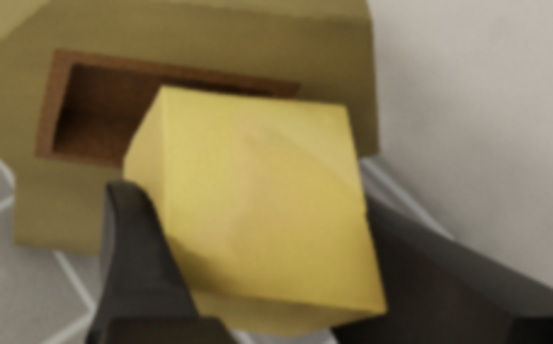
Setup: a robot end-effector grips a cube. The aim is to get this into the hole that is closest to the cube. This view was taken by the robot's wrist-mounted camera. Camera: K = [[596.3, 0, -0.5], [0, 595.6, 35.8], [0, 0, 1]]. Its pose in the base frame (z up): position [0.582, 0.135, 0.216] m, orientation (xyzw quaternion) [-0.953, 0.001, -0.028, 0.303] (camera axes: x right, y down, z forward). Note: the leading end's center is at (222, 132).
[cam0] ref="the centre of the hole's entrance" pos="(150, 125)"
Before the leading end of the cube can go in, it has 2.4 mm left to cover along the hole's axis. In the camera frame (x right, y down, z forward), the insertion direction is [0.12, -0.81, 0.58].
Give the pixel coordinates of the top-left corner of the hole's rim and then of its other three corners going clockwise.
(71, 62), (282, 89), (210, 174), (49, 153)

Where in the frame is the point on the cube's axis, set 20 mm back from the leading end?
(232, 230)

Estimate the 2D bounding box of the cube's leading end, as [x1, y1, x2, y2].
[120, 83, 352, 170]

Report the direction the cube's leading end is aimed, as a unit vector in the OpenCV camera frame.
[0.10, -0.84, 0.53]

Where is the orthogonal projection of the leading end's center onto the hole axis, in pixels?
(150, 135)

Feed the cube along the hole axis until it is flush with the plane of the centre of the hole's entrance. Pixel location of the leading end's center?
(221, 121)

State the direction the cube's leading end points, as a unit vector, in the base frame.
[0.12, 0.99, 0.06]

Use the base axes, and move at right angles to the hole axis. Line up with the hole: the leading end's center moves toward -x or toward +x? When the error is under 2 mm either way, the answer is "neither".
-x

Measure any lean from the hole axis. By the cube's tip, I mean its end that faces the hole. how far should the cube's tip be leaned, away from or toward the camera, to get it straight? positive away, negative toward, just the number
+4°

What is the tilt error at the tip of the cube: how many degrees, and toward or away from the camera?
4° toward the camera

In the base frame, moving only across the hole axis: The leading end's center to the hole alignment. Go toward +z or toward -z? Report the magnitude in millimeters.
-z, 5.6 mm

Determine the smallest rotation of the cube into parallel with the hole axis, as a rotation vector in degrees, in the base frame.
[-3, 0, -2]

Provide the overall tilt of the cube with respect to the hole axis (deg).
4°
